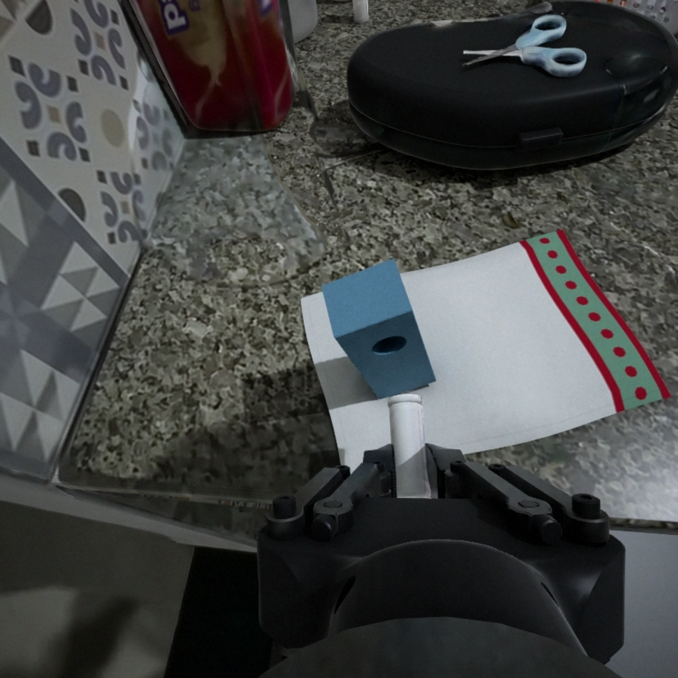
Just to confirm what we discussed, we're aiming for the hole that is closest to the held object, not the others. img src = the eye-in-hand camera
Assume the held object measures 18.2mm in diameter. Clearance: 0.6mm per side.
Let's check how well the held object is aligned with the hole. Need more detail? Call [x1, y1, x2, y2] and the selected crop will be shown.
[320, 290, 540, 510]
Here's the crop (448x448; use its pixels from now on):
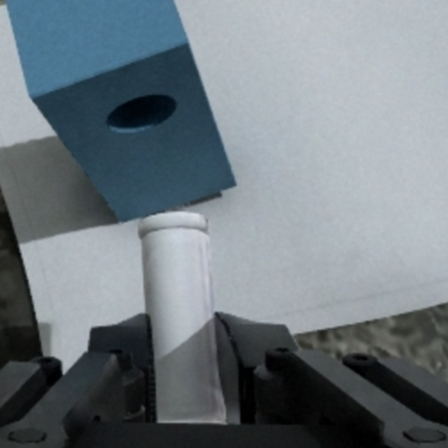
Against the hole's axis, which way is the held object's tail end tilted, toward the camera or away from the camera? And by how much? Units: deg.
Away, 3°
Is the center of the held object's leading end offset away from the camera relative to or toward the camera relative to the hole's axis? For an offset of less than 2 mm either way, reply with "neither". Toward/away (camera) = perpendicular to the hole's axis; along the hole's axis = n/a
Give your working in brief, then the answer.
Leading end at (173, 222), hole at (141, 114)
Gap along the axis ≈ 29.1 mm
Pushed straight in, it lands at (142, 124)
Its miss has a component of 10.6 px away from the camera
Scale that way ≈ 1.66 px/mm
Offset = 10.6 / 1.66 = 6.4 mm
Answer: Away
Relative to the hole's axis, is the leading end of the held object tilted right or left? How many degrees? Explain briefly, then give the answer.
Leading end at (173, 222)
30 mm back along its center line: (182, 341)
If it were straight, that would be at (208, 335)
The difference has a component of 27.0 px left
At about 4.15 px/mm, that's 27.0 / 4.15 = 6.5 mm
Its tail end leans asin(6.5 / 30) = 13° that way, so its leading end points right
Answer: Right, 13°
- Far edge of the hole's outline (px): (146, 129)
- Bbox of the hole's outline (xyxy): [106, 94, 176, 132]
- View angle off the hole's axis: 63°
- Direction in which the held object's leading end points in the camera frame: [-0.01, -0.91, 0.42]
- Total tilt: 13°
